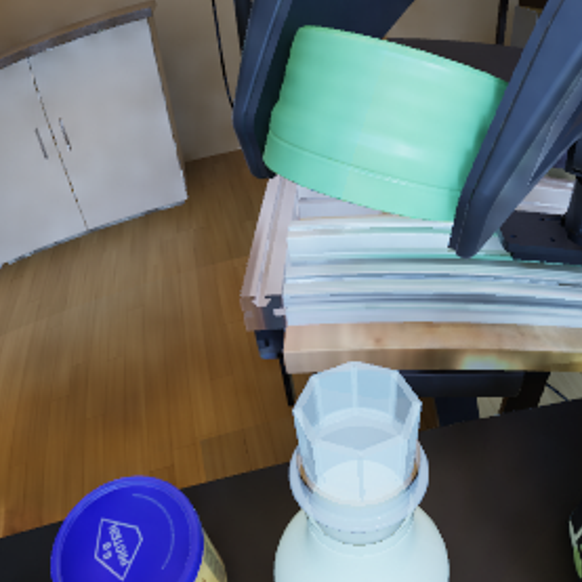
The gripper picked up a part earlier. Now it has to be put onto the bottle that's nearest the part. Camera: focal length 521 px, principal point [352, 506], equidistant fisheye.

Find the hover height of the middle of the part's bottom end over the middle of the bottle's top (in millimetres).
37

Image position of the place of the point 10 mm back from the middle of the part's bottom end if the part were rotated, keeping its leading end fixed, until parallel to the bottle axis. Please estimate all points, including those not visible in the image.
[370, 101]

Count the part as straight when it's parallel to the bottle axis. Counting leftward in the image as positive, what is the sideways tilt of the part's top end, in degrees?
-16.1°

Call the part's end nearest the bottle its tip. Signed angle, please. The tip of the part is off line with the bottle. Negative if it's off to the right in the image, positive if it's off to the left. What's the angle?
16.1°

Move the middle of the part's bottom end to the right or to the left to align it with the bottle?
left

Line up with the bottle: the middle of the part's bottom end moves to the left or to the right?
left

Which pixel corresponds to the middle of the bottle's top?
[357, 406]

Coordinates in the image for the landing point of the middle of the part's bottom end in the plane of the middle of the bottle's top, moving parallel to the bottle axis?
[370, 382]

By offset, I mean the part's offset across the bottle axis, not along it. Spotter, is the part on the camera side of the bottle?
No

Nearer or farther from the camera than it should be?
farther

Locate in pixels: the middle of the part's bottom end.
[370, 178]

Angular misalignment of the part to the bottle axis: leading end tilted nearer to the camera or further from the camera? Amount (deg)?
10.0° nearer

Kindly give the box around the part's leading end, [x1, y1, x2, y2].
[262, 147, 472, 223]

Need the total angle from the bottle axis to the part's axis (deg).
18.9
